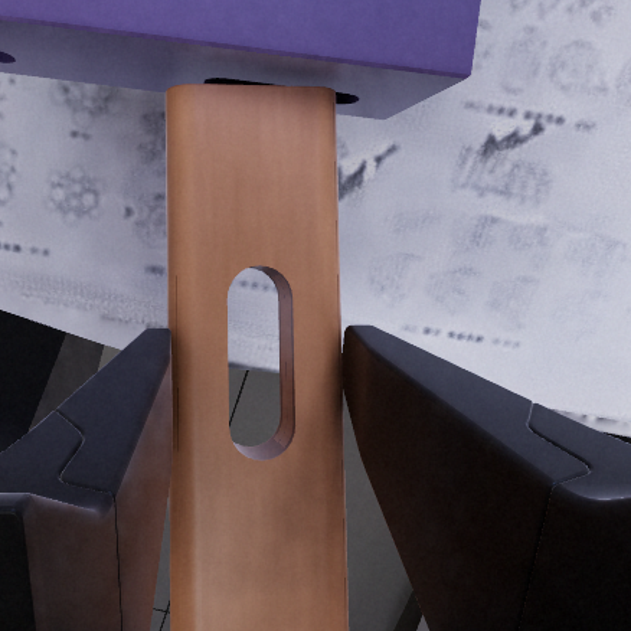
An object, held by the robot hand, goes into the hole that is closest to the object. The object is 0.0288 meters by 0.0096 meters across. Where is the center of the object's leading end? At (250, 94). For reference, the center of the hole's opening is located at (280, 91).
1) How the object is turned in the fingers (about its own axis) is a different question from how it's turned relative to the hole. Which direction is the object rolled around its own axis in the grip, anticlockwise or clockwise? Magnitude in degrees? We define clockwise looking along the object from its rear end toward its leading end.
5° clockwise

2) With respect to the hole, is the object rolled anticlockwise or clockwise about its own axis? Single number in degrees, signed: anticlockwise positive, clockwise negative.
-4

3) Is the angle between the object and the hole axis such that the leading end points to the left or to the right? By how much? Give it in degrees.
8° left

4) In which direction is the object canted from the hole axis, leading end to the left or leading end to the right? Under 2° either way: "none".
left

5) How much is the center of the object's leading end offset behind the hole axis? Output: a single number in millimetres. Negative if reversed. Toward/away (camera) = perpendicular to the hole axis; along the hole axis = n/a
-14

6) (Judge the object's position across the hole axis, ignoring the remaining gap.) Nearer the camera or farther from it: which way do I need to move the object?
Farther from it.

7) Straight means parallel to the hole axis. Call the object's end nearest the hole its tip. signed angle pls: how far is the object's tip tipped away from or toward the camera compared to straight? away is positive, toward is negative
+5°

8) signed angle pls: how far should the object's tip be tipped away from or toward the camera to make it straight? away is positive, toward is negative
-5°
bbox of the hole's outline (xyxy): [203, 77, 358, 104]
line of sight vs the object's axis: 73°
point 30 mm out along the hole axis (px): (261, 249)
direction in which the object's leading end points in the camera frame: [-0.01, -1.00, 0.06]
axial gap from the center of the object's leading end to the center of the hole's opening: 4 mm
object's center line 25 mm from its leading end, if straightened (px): (232, 241)
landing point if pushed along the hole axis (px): (253, 70)
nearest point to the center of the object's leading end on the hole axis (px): (278, 112)
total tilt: 9°
